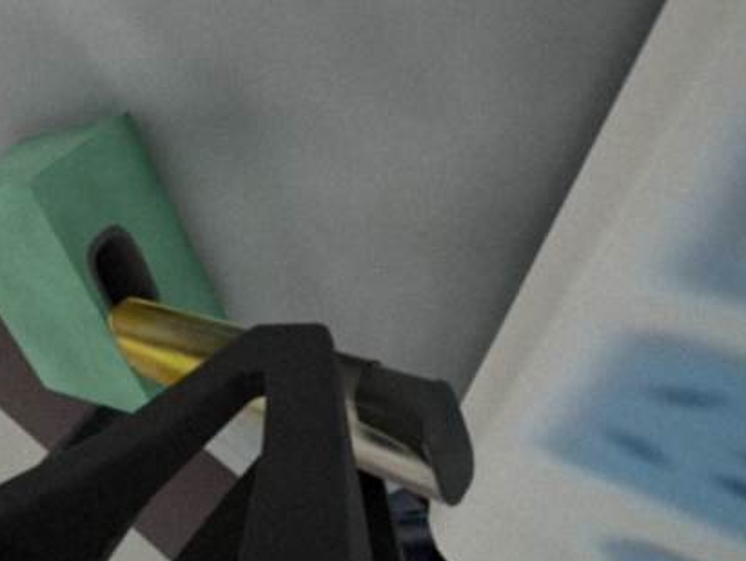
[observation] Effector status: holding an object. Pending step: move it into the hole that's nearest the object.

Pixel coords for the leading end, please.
(131, 334)
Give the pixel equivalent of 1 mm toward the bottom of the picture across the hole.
3.7
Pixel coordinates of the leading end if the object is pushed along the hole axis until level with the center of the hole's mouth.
(114, 332)
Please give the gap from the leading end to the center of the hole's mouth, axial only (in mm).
7 mm
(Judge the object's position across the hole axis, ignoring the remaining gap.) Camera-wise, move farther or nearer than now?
Farther
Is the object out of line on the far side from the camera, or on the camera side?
On the camera side, 2 mm.
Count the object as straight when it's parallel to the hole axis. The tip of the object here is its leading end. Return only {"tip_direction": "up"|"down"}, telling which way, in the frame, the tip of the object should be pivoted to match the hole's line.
{"tip_direction": "down"}
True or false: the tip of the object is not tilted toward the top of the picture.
False
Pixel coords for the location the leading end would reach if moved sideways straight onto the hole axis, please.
(143, 281)
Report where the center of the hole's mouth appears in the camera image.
(125, 280)
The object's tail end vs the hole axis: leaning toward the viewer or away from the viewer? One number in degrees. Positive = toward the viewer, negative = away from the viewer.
6.9
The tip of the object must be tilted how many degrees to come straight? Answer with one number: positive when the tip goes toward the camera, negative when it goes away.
+6.9°
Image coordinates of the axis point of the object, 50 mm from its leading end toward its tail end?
(284, 387)
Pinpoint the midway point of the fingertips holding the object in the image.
(313, 375)
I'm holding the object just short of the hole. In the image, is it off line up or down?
down
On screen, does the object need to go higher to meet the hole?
Yes
